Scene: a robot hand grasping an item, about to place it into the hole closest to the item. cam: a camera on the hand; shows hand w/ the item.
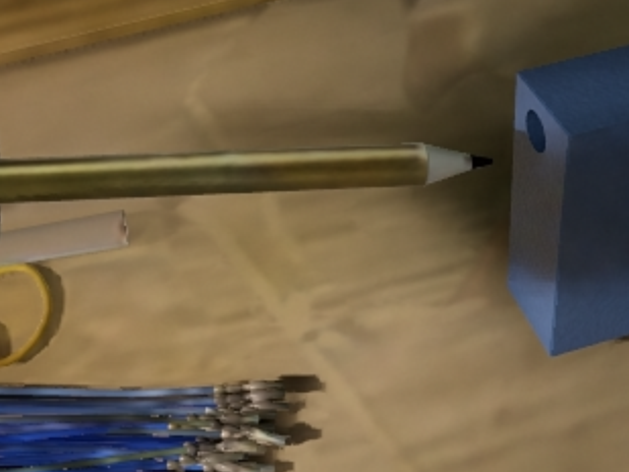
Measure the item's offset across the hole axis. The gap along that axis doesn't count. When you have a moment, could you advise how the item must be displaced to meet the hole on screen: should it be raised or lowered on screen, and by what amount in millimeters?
Raised, 3.8 mm

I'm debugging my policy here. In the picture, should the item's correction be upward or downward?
Upward

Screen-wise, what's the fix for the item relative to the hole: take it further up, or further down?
Take it further up on the screen.

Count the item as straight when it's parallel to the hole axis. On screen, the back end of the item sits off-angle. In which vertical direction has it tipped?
Up

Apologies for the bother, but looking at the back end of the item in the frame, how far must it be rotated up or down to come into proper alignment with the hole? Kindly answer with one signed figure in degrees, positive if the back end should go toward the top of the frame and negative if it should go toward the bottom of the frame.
-12°

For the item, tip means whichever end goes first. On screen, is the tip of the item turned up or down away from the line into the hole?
down

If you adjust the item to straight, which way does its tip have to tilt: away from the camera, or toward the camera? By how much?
Away from the camera, 3 degrees

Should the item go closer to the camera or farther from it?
Farther

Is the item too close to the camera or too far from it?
Too close
